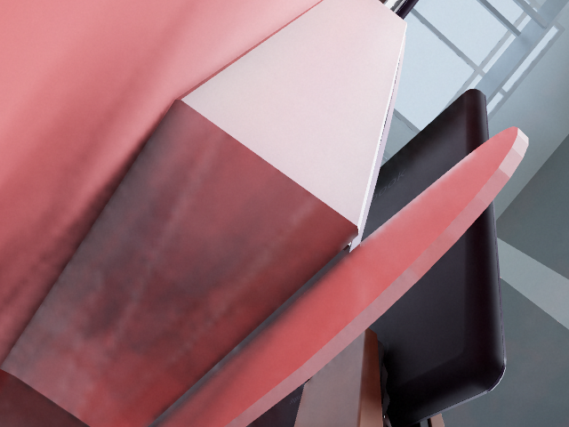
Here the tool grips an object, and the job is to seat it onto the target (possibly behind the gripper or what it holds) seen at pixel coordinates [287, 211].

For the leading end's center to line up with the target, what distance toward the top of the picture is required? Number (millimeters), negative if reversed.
-7
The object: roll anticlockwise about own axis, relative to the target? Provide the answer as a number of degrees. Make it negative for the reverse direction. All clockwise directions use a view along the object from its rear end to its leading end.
6
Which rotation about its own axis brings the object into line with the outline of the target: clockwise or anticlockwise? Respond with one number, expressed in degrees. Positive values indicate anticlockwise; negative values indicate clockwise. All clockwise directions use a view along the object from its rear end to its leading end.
-6
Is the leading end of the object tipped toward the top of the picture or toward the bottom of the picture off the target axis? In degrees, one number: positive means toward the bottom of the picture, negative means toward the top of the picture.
0
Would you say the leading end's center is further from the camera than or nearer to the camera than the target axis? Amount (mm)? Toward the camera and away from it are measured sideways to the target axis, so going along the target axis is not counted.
Hard to tell from this view: probably between 10 mm further and 21 mm further. A closer look or another angle would help.
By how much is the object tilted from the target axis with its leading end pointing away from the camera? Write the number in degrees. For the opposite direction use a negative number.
-1
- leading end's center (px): (366, 249)
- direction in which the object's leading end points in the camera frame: [-0.76, -0.62, -0.17]
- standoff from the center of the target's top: 37 mm
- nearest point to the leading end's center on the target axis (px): (363, 271)
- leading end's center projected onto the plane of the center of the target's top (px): (295, 193)
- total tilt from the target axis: 1°
